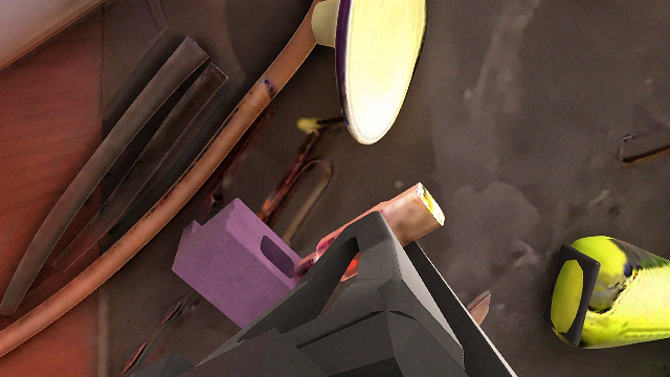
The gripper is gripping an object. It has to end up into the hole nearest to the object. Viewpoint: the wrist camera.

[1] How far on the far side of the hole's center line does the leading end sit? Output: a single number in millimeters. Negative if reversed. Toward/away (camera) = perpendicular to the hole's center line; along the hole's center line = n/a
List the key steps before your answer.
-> Leading end at (306,274), hole at (277,256)
Gap along the axis ≈ 2.7 mm
Pushed straight in, it lands at (301,278)
Its miss has a component of 6.7 px further from the camera
Scale that way ≈ 1.11 px/mm
Offset = 6.7 / 1.11 = 6.0 mm
Answer: 6.0
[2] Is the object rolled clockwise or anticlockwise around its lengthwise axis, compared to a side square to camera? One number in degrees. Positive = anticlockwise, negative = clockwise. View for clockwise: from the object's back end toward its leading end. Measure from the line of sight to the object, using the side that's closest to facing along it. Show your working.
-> Across its leading end, its midline runs from (298,264) to (315,284)
Square to the camera, that would run from (299,262) to (313,286)
So it's rolled about 17° anticlockwise
Answer: 17
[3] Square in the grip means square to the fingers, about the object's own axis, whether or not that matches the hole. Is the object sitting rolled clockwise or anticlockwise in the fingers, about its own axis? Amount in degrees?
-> 11° clockwise
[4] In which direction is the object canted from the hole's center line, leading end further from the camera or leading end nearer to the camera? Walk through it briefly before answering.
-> If it were straight, the object would be seen about 66° from end-on
It's seen about 55° from end-on
Its back end leans 66 - 55 = 11° nearer to the camera, so its leading end points further from the camera
Answer: further
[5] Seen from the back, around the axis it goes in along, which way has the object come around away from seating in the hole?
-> Clockwise
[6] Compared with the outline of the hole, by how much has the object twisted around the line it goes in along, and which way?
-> Clockwise, 12°.
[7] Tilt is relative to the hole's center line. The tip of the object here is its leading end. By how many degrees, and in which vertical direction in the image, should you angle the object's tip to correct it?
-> 4° down
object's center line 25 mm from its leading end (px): (354,246)
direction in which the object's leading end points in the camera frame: [-0.74, 0.50, 0.45]
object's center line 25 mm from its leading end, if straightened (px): (355,239)
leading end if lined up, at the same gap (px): (283,252)
